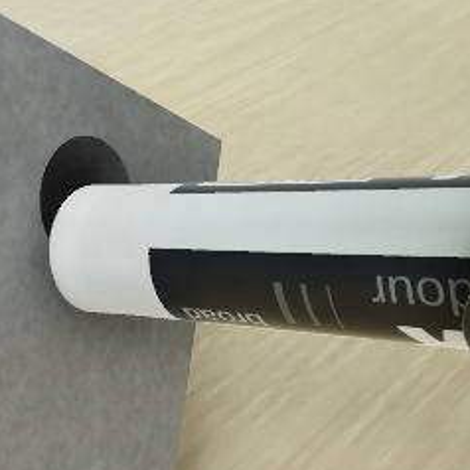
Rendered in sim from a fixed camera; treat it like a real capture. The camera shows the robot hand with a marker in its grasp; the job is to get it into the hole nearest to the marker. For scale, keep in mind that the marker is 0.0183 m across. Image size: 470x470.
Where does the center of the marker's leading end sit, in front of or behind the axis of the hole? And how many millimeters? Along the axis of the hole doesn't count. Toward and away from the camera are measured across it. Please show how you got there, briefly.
Leading end at (93, 248), hole at (88, 201)
Gap along the axis ≈ 1.1 mm
Pushed straight in, it lands at (87, 248)
Its miss has a component of 1.5 px toward the viewer
Scale that way ≈ 4.77 px/mm
Offset = 1.5 / 4.77 = 0.3 mm
Answer: in front, 0.3 mm
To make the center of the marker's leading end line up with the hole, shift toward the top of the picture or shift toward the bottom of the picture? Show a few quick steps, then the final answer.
Leading end at (93, 248), hole at (88, 201)
Gap along the axis ≈ 1.1 mm
Pushed straight in, it lands at (87, 248)
Its miss has a component of 46.5 px toward the bottom of the picture
Scale that way ≈ 6.85 px/mm
Offset = 46.5 / 6.85 = 6.8 mm
Answer: up
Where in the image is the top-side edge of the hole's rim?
(88, 135)
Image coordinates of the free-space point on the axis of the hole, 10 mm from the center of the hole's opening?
(140, 199)
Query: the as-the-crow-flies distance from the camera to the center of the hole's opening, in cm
11.9 cm
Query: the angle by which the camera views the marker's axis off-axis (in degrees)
46°
